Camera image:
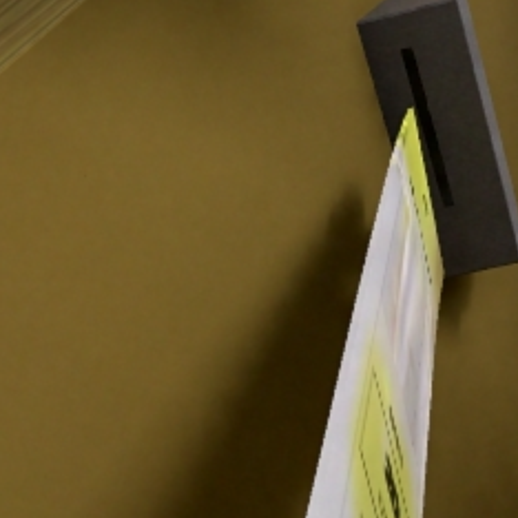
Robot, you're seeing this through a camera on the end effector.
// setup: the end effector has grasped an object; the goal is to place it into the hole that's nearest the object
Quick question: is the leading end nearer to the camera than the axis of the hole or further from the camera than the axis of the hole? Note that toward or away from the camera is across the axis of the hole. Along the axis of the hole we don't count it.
Further
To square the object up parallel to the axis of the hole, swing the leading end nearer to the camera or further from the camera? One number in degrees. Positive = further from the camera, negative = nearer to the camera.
-7
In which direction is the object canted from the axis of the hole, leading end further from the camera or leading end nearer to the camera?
Further
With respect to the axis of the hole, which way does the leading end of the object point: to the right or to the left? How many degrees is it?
1° left
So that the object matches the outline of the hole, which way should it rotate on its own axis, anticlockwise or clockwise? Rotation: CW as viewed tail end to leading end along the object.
Anticlockwise
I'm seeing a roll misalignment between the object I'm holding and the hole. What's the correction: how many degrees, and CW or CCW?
4° CCW
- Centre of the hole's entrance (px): (428, 129)
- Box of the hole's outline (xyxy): [400, 46, 455, 207]
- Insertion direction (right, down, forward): [0.02, -0.53, 0.85]
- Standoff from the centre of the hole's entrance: 21.1 mm
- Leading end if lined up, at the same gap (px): (422, 160)
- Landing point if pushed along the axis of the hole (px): (432, 160)
